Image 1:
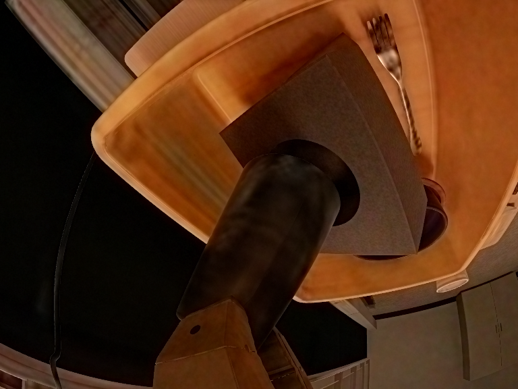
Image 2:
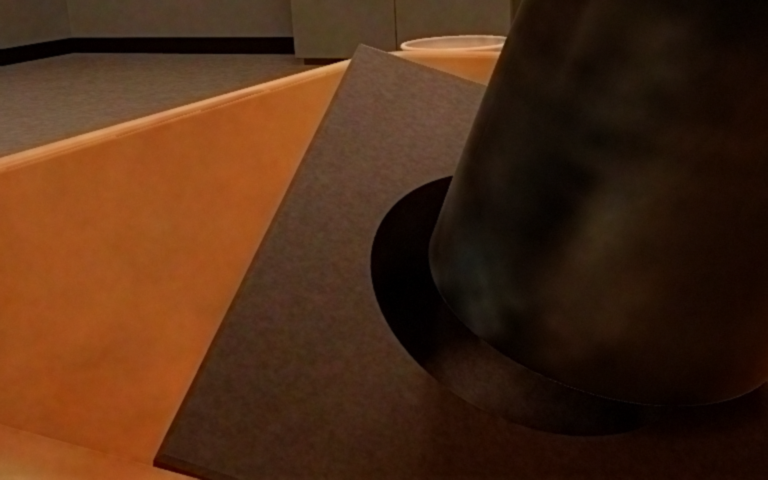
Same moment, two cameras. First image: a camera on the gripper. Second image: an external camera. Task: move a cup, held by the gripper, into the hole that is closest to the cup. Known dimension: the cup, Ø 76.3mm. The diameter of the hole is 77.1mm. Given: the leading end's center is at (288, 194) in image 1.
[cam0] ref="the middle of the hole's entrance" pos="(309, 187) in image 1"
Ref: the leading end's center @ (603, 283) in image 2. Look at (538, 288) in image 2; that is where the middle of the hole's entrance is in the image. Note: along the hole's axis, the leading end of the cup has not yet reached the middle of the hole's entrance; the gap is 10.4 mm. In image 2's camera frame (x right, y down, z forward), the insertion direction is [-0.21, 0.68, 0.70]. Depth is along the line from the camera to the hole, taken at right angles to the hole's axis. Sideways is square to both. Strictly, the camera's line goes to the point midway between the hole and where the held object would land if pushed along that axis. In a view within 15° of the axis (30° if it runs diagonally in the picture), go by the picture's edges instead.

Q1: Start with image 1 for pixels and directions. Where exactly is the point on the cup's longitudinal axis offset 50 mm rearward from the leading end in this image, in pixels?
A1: (259, 253)
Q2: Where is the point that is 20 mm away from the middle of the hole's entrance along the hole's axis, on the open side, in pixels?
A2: (294, 204)
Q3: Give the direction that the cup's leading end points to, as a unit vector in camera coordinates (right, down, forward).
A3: [0.42, -0.71, 0.56]
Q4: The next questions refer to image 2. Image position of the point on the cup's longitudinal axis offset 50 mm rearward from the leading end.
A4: (677, 67)
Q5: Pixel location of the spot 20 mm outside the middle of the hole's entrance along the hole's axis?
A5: (570, 227)
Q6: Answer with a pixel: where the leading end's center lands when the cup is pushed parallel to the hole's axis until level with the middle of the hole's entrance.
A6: (585, 313)
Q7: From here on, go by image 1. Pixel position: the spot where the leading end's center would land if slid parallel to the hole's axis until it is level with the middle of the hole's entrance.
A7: (296, 186)
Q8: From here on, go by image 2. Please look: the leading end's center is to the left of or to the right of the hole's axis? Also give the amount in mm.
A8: Right, 12 mm
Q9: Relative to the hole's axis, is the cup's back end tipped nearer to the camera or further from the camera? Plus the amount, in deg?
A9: Further, 9 degrees
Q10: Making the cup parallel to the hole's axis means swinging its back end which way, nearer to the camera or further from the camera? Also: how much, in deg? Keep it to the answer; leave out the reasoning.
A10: Nearer, 9 degrees
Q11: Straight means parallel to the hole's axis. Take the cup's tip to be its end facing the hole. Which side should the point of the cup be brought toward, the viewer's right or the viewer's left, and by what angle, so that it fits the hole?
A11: The viewer's left, 9°
